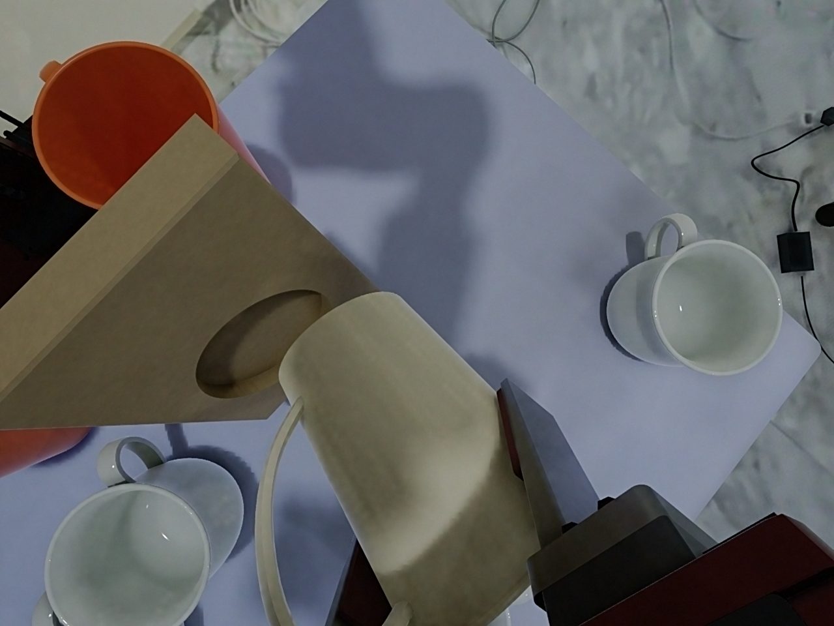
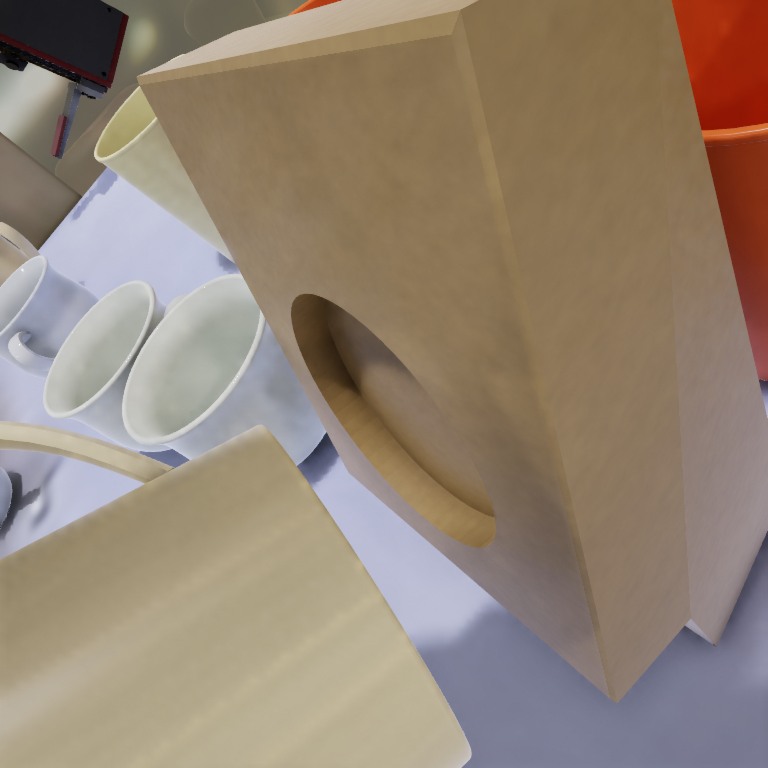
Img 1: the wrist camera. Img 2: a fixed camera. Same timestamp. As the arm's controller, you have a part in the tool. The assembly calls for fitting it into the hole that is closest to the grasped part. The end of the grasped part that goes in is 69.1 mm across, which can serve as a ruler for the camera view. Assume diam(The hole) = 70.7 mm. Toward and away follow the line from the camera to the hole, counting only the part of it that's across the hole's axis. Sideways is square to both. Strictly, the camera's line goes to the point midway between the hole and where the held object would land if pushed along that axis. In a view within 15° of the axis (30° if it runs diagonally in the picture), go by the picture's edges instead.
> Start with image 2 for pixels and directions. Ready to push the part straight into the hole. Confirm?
Not yet. Tilt the part's tail end 5° toward the bottom of the picture and 3° to the near side, pivoting on its leading end. Move the part 20.9 mm toward the top of the picture and 17.5 mm to the far side. Then guide it straight in.
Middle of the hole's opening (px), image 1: (273, 346)
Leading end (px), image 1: (347, 344)
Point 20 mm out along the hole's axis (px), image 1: (296, 374)
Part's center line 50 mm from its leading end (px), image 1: (410, 430)
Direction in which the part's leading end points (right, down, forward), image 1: [-0.61, -0.69, 0.38]
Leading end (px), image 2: (357, 578)
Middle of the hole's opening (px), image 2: (383, 425)
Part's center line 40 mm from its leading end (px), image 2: (159, 718)
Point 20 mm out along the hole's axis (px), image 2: (315, 478)
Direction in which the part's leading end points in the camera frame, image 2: [0.82, -0.51, 0.26]
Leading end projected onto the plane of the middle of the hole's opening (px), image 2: (463, 486)
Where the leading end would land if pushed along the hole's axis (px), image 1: (313, 307)

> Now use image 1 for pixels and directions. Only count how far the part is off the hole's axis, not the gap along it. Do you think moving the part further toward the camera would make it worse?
Yes

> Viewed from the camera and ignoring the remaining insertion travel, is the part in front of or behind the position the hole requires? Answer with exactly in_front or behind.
in_front
